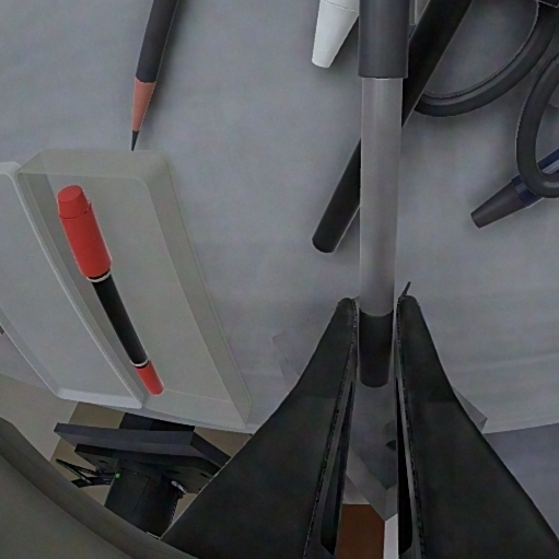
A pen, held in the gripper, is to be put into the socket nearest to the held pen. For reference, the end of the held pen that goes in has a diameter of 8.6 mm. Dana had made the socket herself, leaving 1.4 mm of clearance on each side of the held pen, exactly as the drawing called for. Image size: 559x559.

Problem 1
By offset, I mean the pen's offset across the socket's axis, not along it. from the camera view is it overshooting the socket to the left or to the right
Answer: to the left
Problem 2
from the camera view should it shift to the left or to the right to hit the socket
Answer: to the right
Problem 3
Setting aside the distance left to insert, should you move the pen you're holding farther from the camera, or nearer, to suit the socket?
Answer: Nearer
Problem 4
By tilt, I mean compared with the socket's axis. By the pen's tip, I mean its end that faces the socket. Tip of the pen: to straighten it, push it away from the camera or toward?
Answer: Away
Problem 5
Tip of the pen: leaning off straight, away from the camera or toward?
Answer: Toward
